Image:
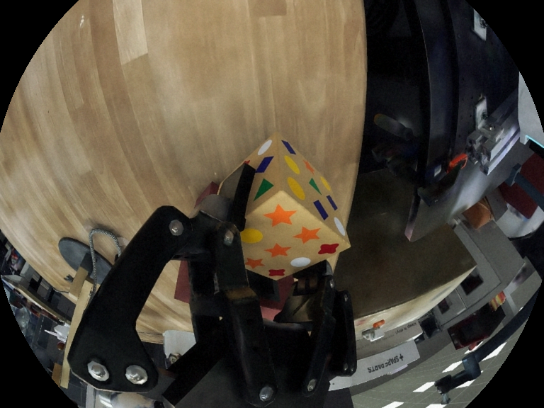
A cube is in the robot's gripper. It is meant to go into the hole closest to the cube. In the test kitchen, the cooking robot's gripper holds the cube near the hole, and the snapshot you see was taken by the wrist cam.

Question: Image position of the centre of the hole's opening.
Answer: [244, 253]
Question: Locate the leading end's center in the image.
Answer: [246, 231]
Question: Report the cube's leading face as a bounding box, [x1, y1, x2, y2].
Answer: [201, 183, 276, 282]
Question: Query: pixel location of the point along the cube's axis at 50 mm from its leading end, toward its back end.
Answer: [304, 191]
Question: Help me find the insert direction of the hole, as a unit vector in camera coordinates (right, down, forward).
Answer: [-0.71, 0.60, 0.37]
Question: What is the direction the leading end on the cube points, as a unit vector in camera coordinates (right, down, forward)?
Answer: [-0.71, 0.51, 0.48]
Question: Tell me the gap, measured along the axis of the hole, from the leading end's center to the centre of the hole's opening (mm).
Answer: 21.1 mm
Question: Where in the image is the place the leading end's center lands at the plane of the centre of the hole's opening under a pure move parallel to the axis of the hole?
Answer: [227, 246]
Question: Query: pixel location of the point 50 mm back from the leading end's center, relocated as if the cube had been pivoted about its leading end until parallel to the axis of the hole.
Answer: [302, 184]
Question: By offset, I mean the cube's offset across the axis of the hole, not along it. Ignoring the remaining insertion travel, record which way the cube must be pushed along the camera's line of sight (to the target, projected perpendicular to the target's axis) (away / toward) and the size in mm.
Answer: Away, 10.9 mm
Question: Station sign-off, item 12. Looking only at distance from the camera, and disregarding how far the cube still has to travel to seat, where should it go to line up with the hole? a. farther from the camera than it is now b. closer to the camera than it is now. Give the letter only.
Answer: a
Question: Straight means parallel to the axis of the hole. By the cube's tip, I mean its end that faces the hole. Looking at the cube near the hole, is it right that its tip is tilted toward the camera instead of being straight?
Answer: No
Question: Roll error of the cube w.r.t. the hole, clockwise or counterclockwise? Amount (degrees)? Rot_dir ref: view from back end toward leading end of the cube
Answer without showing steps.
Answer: clockwise, 0.6 degrees
